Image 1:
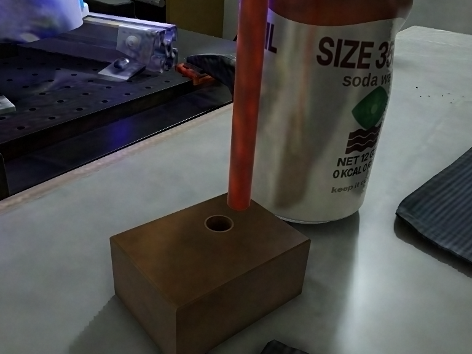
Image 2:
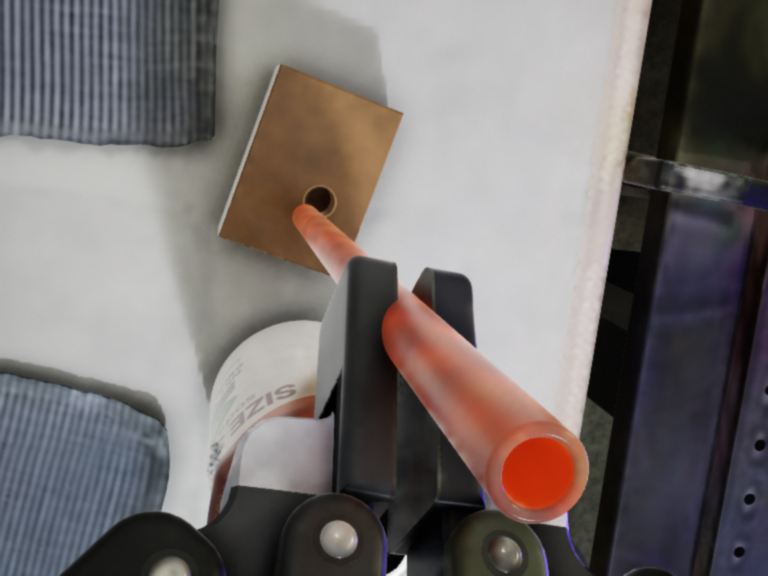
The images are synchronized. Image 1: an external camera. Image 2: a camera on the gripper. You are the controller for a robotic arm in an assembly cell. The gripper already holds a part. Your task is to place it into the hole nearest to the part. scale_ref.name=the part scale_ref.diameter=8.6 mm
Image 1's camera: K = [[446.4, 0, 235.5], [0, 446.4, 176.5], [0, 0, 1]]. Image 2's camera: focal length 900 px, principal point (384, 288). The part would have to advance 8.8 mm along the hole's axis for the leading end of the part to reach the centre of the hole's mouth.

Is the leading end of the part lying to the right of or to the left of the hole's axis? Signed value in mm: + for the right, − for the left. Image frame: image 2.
-6
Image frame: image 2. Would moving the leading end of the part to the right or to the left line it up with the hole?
right
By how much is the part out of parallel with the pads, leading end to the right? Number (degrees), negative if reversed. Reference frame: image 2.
1
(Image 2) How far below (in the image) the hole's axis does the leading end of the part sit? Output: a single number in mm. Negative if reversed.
4
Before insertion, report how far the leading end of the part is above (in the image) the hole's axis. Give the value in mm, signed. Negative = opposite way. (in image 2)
-4
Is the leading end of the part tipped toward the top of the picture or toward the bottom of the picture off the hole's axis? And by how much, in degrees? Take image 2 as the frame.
down, 1°
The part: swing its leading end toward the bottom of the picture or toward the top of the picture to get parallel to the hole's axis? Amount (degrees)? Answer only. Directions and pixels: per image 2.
up, 1°
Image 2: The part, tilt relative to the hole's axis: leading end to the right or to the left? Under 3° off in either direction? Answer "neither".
neither
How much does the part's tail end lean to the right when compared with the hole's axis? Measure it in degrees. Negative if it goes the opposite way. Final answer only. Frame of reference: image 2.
-1
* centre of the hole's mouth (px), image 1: (219, 223)
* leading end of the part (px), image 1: (238, 204)
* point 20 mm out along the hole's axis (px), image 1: (221, 178)
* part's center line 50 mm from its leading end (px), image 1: (248, 75)
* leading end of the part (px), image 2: (305, 217)
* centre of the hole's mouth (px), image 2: (319, 201)
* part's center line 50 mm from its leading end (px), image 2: (320, 234)
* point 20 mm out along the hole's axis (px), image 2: (326, 208)
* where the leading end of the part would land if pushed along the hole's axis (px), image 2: (302, 214)
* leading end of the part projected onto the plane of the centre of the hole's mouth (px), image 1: (237, 223)
